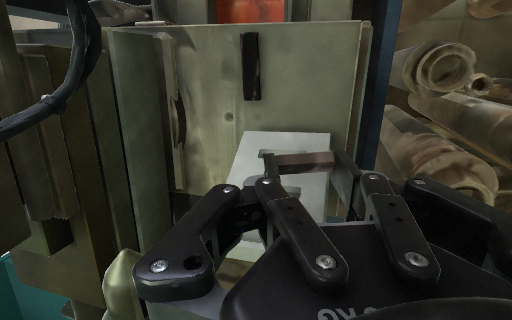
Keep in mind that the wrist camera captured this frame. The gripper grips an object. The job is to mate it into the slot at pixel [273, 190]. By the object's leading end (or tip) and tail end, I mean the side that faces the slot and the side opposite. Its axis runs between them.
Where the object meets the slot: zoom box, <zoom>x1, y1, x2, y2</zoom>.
<zoom>190, 70, 420, 300</zoom>
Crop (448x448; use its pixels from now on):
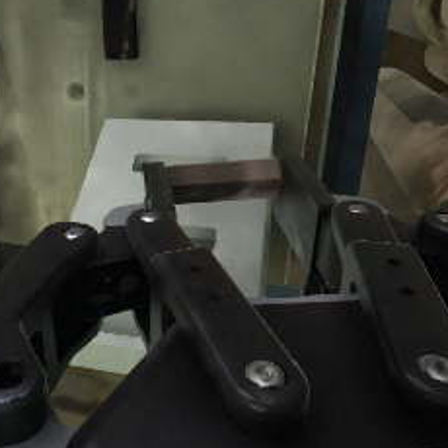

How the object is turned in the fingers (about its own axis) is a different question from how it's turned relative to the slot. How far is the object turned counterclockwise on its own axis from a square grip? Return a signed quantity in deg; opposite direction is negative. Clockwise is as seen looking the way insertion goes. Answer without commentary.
2

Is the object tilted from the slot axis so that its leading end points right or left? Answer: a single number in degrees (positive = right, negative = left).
-7

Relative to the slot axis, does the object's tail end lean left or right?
Right

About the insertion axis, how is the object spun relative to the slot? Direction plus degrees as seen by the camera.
CCW 15°

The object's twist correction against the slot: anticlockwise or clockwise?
The twist correction is clockwise.

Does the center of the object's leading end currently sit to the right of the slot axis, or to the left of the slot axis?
Right

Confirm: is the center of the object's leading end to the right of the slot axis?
Yes

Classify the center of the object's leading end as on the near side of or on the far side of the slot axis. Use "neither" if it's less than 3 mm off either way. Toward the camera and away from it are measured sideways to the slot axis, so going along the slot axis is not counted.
Near side

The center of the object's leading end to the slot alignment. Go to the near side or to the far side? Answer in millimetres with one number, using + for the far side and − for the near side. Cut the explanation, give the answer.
4.1

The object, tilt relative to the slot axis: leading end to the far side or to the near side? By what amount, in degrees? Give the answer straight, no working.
Far side, 16°

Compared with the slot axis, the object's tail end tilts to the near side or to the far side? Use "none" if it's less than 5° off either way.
Near side
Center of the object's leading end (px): (218, 190)
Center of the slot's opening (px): (163, 235)
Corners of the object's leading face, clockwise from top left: (160, 182), (272, 174), (277, 198), (163, 206)
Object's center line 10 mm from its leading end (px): (222, 178)
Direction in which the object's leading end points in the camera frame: [0.03, 0.42, 0.91]
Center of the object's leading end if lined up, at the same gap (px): (152, 191)
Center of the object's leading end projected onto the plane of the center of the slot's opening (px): (222, 235)
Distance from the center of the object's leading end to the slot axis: 22.5 mm
